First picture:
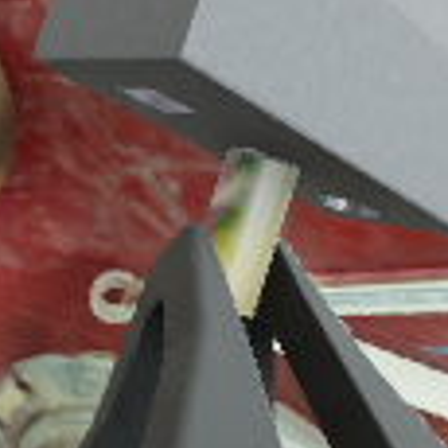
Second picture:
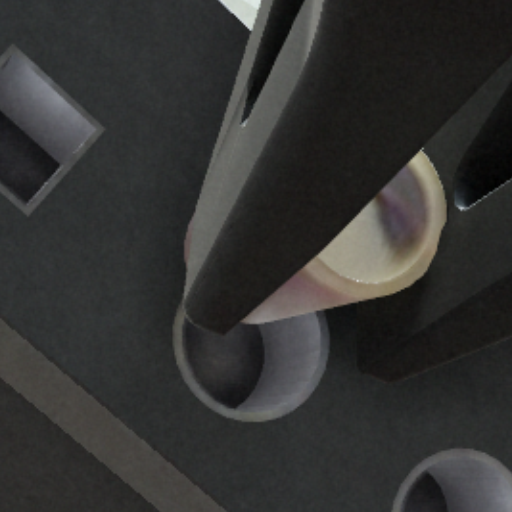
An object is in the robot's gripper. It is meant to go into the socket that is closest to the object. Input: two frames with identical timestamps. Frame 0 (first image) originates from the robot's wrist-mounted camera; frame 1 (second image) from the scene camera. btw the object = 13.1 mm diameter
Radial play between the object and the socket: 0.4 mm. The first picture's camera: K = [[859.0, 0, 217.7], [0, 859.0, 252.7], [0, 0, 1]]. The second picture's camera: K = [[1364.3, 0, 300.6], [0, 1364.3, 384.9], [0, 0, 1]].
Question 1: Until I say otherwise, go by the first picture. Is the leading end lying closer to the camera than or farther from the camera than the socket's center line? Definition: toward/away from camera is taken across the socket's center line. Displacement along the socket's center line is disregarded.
closer
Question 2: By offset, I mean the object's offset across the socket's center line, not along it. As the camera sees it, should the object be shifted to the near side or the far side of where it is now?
the far side
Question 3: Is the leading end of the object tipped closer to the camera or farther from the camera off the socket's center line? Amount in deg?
1.1° closer
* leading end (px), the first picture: (262, 163)
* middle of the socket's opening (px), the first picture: (264, 160)
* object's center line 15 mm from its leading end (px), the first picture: (237, 242)
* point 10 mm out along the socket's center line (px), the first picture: (248, 210)
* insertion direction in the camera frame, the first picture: [0.30, -0.95, 0.08]
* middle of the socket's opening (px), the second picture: (252, 339)
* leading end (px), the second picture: (251, 253)
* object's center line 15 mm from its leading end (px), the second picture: (310, 231)
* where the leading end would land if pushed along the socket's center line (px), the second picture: (243, 257)
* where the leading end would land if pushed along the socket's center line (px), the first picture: (266, 151)
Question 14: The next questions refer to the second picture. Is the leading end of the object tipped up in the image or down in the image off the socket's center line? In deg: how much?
1.1° up
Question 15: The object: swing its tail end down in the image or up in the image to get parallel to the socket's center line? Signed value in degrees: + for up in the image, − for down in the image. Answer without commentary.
1.1
